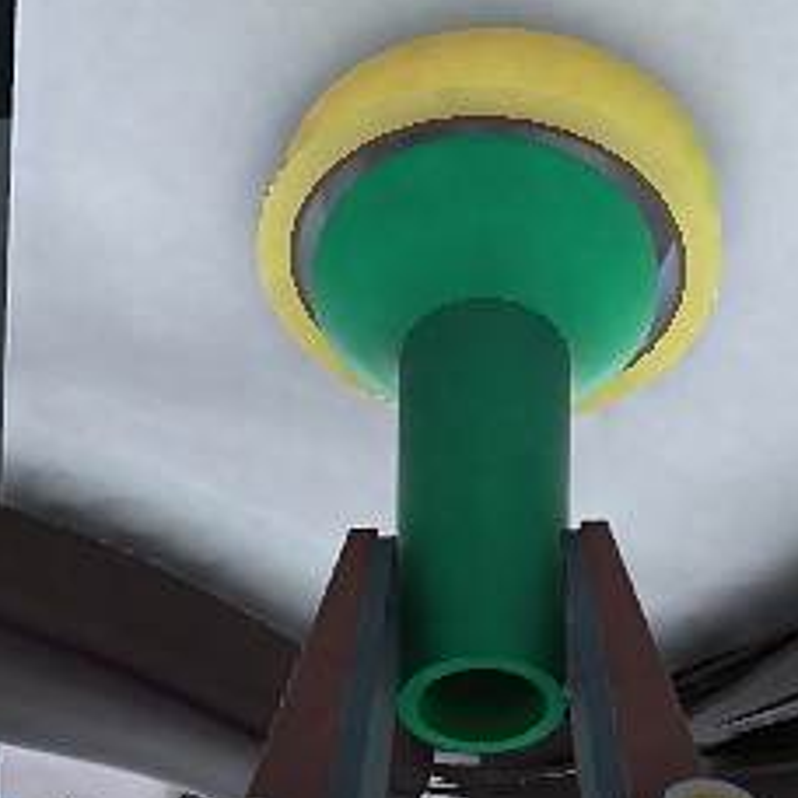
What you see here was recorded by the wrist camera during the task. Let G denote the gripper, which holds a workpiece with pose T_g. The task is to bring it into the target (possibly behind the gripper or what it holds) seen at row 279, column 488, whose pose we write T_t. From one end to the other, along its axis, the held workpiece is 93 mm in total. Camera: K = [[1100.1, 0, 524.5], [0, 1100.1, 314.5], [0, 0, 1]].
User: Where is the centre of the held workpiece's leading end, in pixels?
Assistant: (485, 287)
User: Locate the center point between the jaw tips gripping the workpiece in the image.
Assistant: (480, 593)
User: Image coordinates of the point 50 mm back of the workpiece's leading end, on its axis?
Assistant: (481, 467)
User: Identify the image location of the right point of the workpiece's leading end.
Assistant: (656, 295)
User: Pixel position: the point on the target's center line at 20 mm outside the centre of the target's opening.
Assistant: (484, 346)
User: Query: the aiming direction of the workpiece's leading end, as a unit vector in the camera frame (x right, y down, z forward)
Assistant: [-0.02, -0.62, 0.79]
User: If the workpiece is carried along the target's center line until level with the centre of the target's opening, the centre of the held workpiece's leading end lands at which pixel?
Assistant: (487, 262)
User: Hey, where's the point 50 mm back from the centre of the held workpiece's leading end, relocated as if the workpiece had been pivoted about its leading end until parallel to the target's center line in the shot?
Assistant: (473, 485)
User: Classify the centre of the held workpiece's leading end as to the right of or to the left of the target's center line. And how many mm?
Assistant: Left, 0.5 mm
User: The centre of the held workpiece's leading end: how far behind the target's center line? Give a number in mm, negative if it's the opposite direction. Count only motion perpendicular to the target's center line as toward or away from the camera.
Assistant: -4.5
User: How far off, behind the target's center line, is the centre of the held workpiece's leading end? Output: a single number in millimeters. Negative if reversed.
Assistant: -4.5
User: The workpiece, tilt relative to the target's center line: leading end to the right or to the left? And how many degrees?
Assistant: Left, 1°
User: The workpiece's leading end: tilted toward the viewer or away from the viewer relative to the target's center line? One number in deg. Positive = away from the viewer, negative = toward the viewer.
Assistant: 5
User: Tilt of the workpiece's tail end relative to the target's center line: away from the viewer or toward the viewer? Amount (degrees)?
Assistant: Toward, 5°
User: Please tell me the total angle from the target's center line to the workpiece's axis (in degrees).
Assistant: 5°
